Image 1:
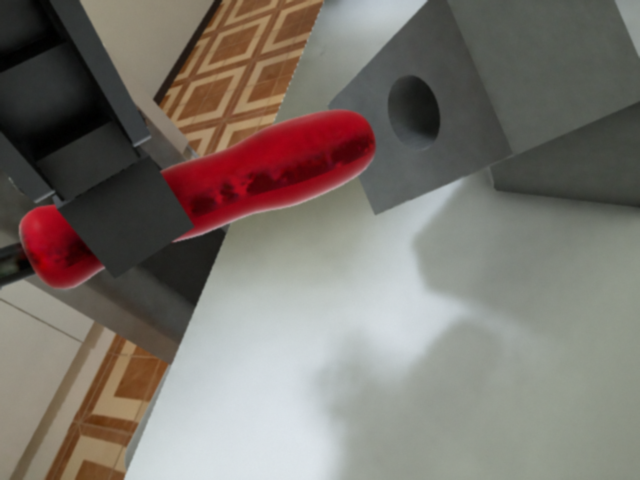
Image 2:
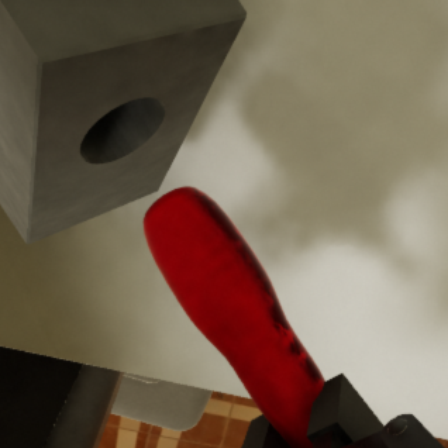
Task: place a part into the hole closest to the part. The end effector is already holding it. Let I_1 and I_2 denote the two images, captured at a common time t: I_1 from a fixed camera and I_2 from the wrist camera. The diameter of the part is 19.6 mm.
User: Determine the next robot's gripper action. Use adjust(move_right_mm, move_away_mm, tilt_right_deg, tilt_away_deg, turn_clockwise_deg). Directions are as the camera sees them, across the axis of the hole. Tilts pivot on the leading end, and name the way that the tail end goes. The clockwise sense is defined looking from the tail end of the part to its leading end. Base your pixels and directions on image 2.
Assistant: adjust(0.3, -2.7, 0, -1, 0)
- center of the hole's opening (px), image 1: (412, 113)
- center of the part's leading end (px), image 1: (365, 136)
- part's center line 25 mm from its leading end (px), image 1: (282, 166)
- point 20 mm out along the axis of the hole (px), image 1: (353, 133)
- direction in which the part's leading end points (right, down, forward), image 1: [0.83, -0.37, 0.41]
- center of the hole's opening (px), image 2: (123, 132)
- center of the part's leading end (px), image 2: (165, 198)
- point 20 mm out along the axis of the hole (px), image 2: (176, 213)
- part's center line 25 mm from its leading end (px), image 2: (228, 295)
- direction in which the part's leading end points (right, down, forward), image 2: [-0.55, -0.84, -0.05]
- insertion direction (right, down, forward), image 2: [-0.55, -0.84, -0.03]
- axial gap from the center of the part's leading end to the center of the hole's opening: 0.0152 m
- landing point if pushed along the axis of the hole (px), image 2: (125, 138)
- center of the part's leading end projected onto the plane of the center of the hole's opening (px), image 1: (408, 121)
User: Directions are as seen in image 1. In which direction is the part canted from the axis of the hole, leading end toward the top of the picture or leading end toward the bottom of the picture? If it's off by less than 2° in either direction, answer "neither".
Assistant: neither
